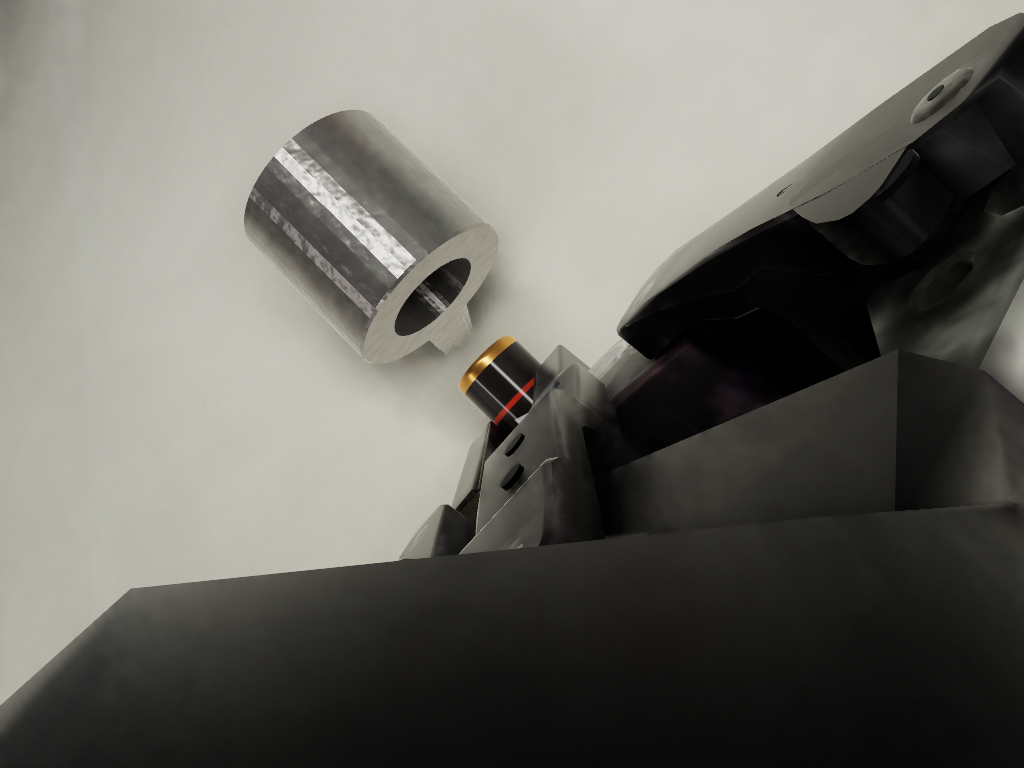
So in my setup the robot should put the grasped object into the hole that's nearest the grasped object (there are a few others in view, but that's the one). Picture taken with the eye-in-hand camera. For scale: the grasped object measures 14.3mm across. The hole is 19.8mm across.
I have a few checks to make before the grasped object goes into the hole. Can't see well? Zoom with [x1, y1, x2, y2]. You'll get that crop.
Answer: [290, 180, 530, 420]
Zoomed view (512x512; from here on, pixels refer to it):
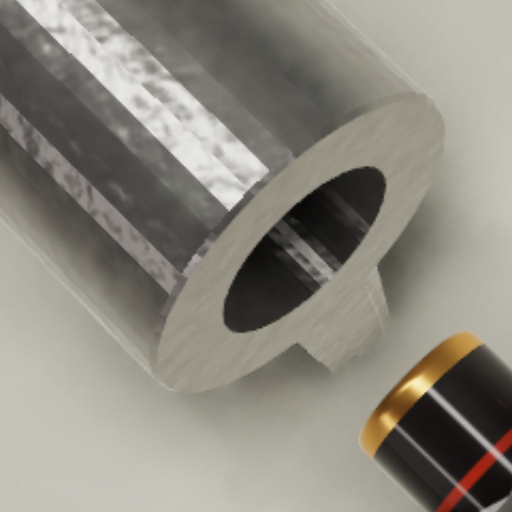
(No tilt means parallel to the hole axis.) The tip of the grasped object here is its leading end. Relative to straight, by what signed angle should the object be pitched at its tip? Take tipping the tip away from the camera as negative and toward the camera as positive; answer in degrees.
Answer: -7°
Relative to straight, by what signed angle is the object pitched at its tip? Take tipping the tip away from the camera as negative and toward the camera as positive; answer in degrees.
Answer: +7°
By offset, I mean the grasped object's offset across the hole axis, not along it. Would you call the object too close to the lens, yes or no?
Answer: Yes
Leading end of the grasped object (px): (410,383)
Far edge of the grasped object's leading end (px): (418,390)
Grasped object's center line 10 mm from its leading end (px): (493,464)
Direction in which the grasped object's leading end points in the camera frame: [-0.71, -0.69, 0.10]
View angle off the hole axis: 70 degrees
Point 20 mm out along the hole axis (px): (461,404)
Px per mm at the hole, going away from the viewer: 3.9
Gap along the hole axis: 0.0159 m
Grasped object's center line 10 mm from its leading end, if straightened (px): (491,463)
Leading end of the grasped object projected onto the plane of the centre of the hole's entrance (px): (285,260)
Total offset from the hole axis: 0.0027 m
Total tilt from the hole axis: 7 degrees
